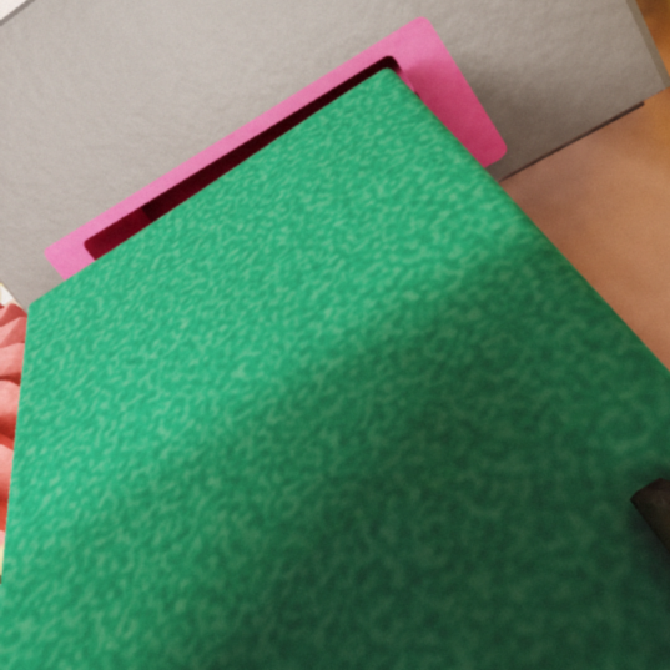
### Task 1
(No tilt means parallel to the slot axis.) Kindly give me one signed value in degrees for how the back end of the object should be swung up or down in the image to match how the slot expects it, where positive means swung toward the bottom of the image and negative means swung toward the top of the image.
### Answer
-15.3°

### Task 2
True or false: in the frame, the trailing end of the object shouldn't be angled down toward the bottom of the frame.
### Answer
True

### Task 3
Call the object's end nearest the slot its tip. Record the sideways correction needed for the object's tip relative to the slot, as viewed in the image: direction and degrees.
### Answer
Right, 23.1°

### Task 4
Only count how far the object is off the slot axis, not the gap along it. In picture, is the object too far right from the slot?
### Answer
Yes

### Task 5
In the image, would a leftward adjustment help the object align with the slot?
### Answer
Yes
